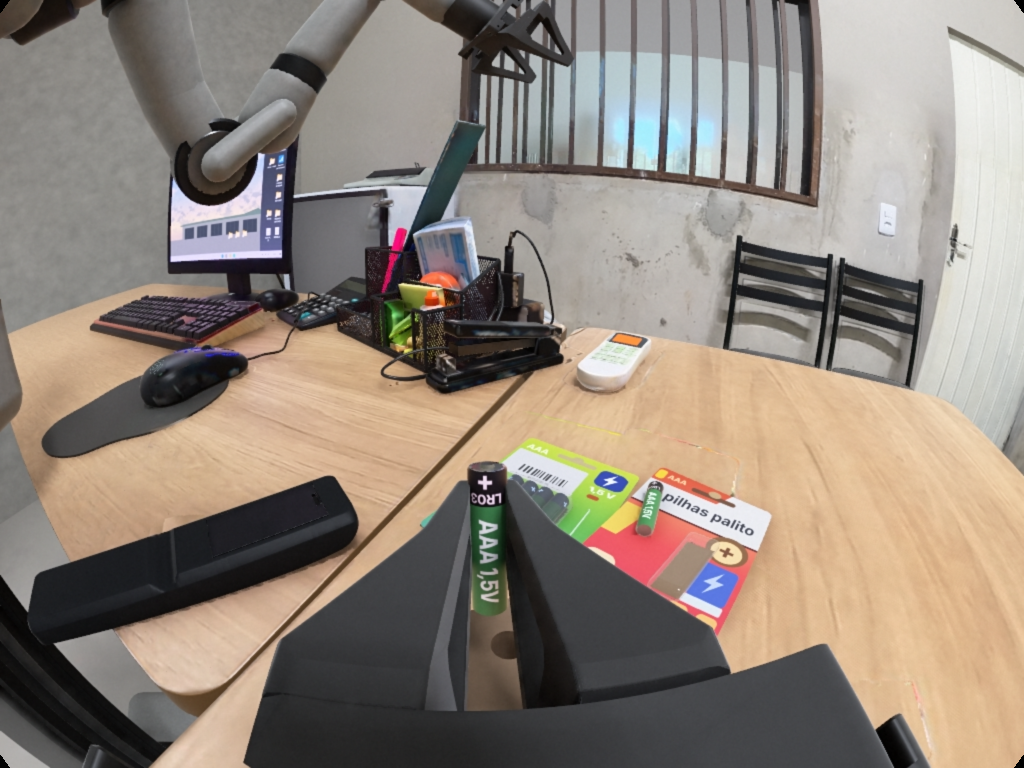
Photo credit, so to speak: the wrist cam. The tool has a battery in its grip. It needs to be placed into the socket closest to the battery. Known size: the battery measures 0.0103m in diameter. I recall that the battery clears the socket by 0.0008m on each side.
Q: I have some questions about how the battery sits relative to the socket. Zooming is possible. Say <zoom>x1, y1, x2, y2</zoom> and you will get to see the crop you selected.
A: <zoom>360, 430, 610, 680</zoom>
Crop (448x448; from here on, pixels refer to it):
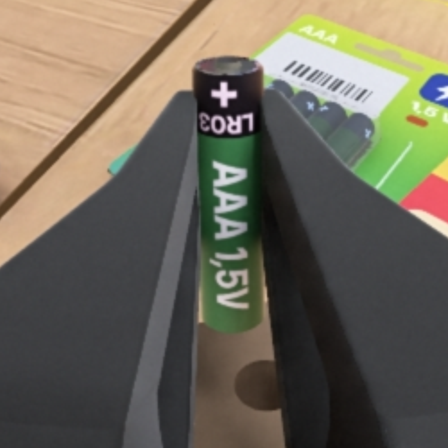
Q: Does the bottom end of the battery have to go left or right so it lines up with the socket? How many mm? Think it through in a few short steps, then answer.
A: Bottom at [232, 316], socket at [265, 385]
Gap along the axis ≈ 25.3 mm
Pushed straight in, it lands at [232, 394]
Its miss has a component of 33.1 px left
Scale that way ≈ 5.44 px/mm
Offset = 33.1 / 5.44 = 6.1 mm
Answer: Right, 6.1 mm
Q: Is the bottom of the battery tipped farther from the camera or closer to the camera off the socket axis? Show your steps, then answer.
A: If it were straight, the battery would be seen about 37° from end-on
It's seen about 55° from end-on
Its tail end leans 55 - 37 = 18° farther from the camera, so its bottom points closer to the camera
Answer: Closer
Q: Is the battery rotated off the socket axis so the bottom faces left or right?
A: Right
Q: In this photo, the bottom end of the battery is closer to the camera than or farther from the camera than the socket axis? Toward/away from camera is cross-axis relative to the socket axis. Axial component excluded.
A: Closer
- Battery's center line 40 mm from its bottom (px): [228, 87]
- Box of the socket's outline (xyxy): [234, 360, 297, 411]
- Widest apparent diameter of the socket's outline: 64 px
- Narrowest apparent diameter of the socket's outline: 51 px
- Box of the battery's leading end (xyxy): [201, 299, 264, 335]
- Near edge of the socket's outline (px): [265, 411]
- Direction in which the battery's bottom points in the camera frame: [0.00, 0.99, 0.11]
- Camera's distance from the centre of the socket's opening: 15.4 cm
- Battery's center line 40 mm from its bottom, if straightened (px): [234, 131]
